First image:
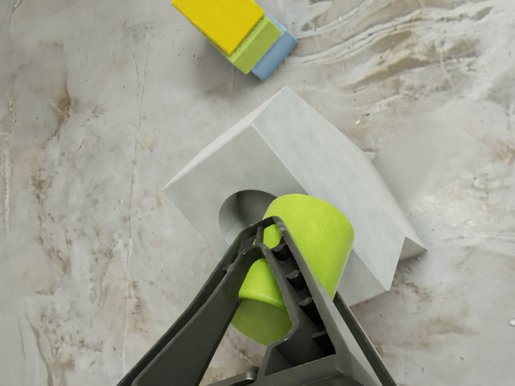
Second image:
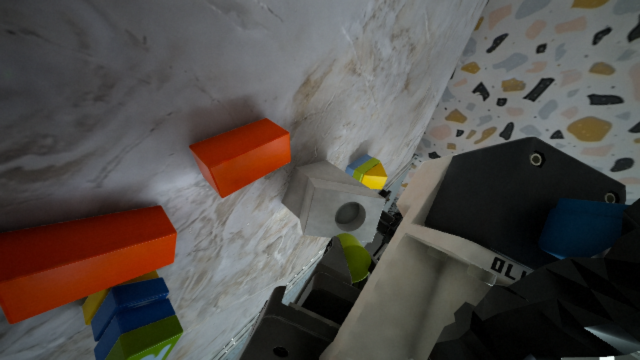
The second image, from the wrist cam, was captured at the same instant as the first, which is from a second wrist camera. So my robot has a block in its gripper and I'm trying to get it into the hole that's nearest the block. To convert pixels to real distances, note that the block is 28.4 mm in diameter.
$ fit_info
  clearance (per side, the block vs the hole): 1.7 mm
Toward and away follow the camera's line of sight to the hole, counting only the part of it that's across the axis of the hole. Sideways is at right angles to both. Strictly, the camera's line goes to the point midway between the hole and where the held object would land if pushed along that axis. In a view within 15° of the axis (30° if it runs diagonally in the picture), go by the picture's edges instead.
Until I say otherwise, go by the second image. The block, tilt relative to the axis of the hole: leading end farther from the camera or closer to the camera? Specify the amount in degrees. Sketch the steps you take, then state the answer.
Leading end at [344, 247]
30 mm back along its center line: [351, 260]
If it were straight, that would be at [356, 269]
The difference has a component of 9.4 px closer to the camera
At about 1.0 px/mm, that's 9.4 / 1.0 = 9.4 mm
Its tail end leans asin(9.4 / 30) = 18° that way, so its leading end points farther from the camera
So: farther, 18 degrees

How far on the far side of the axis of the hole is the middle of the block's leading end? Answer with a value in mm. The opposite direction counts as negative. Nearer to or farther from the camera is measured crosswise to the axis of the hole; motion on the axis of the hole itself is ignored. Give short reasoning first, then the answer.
The second image: leading end at [344, 247], hole at [350, 216]
The first image: leading end at [311, 223], hole at [259, 229]
Let g be the gap along the axis, d the offset away from the second image's camera, and s the offset to the right in the second image
s ≈ -21.2 mm
In the second image it looks 18.6 mm out along the axis: 0.54 g + 0.84 d + 0.08 s = 18.6
In the first image it looks -10.4 mm out along the axis: 0.64 g - 0.69 d + 0.32 s = -10.4
Solving: g = 12.0 mm, d = 16.4 mm
So: 16.4
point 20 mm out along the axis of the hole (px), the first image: [237, 261]
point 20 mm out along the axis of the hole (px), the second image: [358, 226]
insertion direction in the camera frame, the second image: [-0.20, -0.26, 0.95]
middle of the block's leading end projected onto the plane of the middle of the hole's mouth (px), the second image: [340, 240]
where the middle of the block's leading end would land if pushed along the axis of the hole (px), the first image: [322, 203]

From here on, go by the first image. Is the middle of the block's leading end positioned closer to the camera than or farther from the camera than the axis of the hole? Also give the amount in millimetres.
closer, 23.2 mm

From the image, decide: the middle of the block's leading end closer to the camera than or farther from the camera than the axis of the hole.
closer
